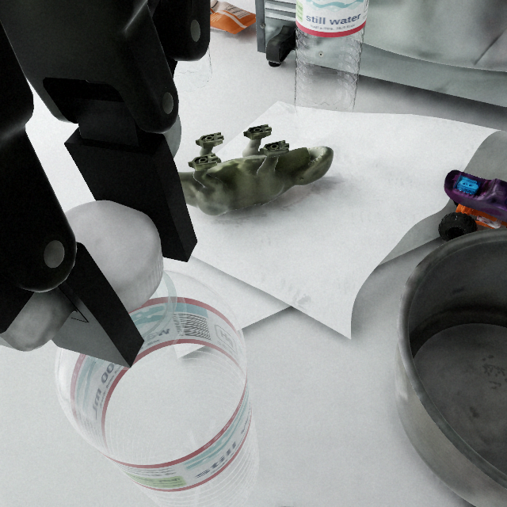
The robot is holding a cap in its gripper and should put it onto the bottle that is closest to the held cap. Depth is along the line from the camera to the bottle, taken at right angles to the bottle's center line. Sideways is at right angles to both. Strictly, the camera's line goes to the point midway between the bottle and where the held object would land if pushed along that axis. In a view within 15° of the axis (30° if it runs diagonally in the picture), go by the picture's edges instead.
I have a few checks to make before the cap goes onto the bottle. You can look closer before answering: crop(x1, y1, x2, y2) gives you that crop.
crop(30, 190, 230, 390)
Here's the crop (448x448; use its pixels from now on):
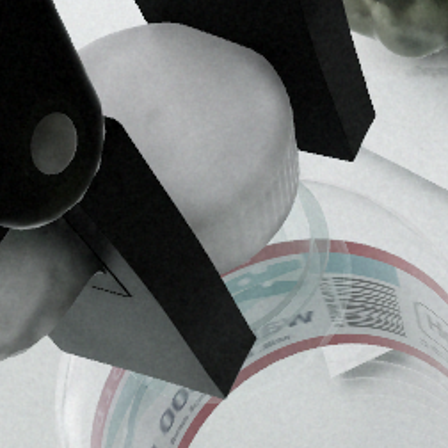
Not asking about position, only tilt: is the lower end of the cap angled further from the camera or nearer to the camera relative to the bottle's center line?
Further
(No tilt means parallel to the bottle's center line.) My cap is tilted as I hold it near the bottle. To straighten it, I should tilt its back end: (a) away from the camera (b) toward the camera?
a
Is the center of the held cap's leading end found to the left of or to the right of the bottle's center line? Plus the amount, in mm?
0.1 mm left
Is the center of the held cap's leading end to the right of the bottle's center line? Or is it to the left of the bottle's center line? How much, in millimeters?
0.1 mm left
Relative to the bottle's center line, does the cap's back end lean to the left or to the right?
Right
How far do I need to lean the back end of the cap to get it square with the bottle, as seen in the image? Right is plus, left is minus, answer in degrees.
-6°
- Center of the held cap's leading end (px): (173, 175)
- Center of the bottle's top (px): (213, 251)
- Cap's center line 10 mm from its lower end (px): (158, 124)
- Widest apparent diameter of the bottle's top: 238 px
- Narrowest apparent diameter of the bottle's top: 181 px
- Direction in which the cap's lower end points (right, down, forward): [-0.11, 0.56, 0.82]
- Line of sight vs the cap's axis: 33°
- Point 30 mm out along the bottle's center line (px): (131, 90)
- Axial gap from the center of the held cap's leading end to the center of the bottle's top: 15.5 mm
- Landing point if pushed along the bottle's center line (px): (212, 250)
